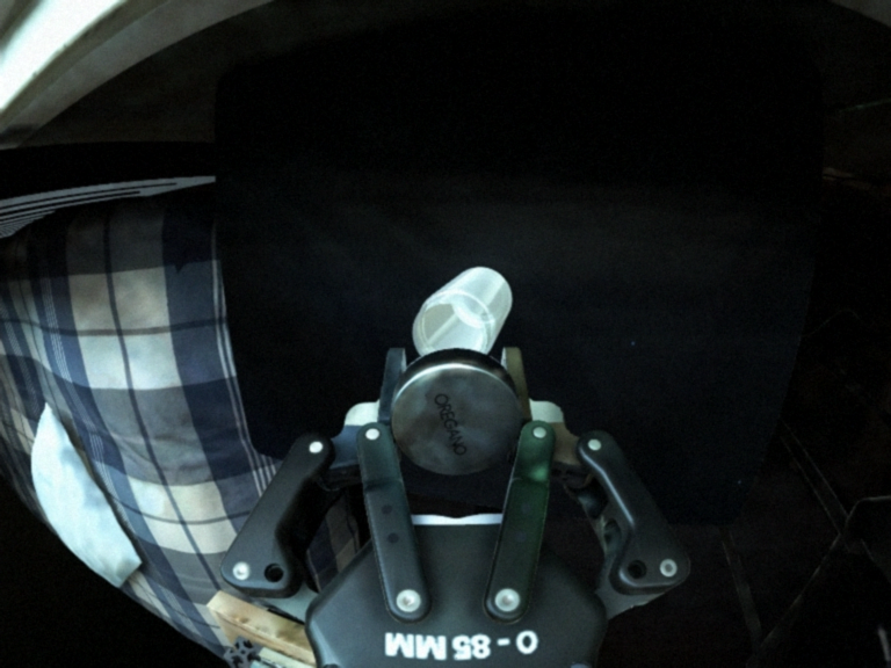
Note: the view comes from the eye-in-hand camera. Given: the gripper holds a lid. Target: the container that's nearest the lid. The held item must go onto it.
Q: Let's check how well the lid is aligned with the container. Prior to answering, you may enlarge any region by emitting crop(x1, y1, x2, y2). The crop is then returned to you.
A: crop(370, 230, 670, 530)
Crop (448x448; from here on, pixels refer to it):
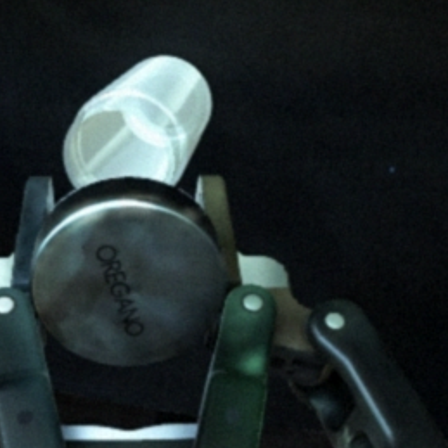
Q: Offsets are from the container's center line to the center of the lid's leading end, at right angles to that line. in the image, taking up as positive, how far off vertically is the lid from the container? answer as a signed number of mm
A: -1.9 mm
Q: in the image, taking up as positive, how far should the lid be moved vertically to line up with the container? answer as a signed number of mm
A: +1.9 mm
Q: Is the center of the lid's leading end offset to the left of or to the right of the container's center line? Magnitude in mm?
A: right, 19.1 mm
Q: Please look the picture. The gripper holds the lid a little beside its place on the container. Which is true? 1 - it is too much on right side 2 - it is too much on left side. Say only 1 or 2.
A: 1
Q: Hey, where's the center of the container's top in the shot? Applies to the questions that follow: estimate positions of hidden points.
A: [117, 159]
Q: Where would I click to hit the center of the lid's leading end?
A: [127, 260]
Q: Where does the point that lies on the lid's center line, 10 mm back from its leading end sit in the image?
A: [128, 283]
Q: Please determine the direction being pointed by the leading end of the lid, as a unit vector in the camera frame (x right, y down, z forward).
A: [0.00, -0.37, 0.93]
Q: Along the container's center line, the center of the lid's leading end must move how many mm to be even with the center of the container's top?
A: 63.1 mm
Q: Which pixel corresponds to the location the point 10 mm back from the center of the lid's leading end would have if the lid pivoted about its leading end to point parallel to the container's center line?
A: [116, 280]
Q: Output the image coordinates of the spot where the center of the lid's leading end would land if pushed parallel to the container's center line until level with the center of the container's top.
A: [174, 170]
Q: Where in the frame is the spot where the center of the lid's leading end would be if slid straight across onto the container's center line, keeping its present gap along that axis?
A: [51, 243]
